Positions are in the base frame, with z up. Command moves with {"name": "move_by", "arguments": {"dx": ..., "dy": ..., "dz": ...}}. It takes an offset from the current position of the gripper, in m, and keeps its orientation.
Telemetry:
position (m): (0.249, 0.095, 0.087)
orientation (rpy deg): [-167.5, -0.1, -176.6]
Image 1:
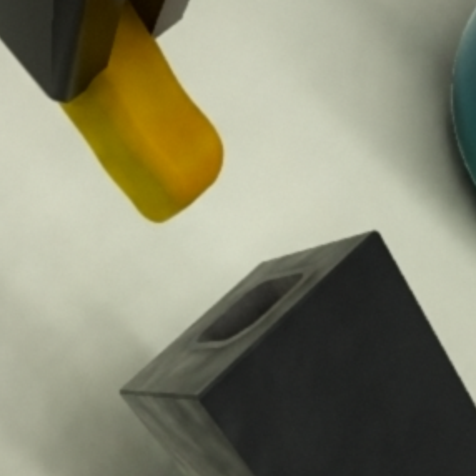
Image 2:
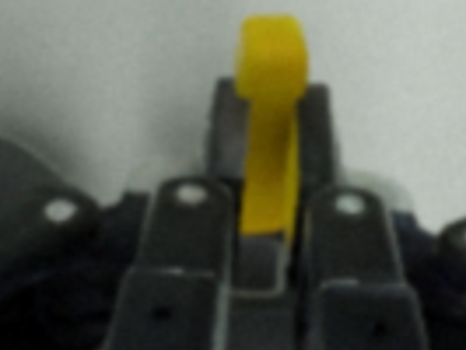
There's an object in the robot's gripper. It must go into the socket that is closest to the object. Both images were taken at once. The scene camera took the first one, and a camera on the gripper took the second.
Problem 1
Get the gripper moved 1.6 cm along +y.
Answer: {"name": "move_by", "arguments": {"dx": 0.000, "dy": 0.016, "dz": 0.000}}
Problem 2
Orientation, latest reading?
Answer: [-167.5, -0.1, -176.6]
